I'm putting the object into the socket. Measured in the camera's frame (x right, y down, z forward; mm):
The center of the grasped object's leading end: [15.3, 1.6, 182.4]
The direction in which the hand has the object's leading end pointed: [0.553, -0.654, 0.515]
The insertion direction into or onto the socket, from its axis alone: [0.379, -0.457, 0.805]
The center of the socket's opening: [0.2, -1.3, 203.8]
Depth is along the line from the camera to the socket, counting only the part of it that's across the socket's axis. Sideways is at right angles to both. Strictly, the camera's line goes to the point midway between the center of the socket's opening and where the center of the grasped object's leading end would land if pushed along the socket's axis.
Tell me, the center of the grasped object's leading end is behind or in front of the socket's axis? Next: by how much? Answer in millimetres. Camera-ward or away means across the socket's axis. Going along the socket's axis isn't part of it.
17.8 mm in front
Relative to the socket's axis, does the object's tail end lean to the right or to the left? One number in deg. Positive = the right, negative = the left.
-2
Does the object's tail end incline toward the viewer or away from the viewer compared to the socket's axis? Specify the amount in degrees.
22° away
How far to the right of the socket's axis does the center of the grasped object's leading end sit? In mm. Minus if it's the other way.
14.5
